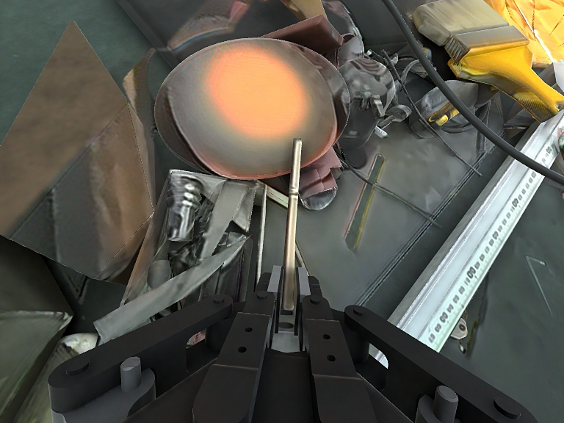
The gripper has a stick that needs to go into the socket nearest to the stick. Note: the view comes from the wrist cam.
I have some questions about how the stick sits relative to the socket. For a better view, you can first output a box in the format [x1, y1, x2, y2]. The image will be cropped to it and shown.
[220, 250, 320, 350]
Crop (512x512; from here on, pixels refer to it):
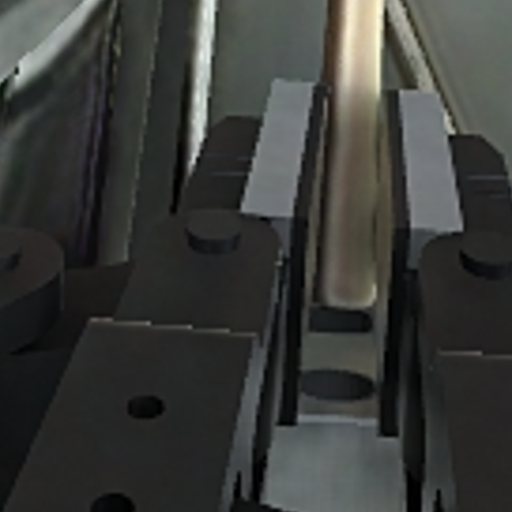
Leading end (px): (338, 303)
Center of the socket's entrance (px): (324, 320)
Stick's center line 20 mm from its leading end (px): (349, 136)
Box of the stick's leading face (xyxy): [303, 296, 374, 311]
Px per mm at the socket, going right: 8.1
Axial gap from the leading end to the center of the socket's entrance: 2.7 mm
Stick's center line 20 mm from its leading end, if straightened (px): (349, 138)
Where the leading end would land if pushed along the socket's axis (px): (337, 326)

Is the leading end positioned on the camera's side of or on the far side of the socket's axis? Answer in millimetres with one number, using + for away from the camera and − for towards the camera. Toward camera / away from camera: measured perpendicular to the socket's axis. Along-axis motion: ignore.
-1.8

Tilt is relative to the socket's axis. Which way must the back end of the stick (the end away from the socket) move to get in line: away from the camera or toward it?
Toward it

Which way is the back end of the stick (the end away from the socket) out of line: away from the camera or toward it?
Away from the camera
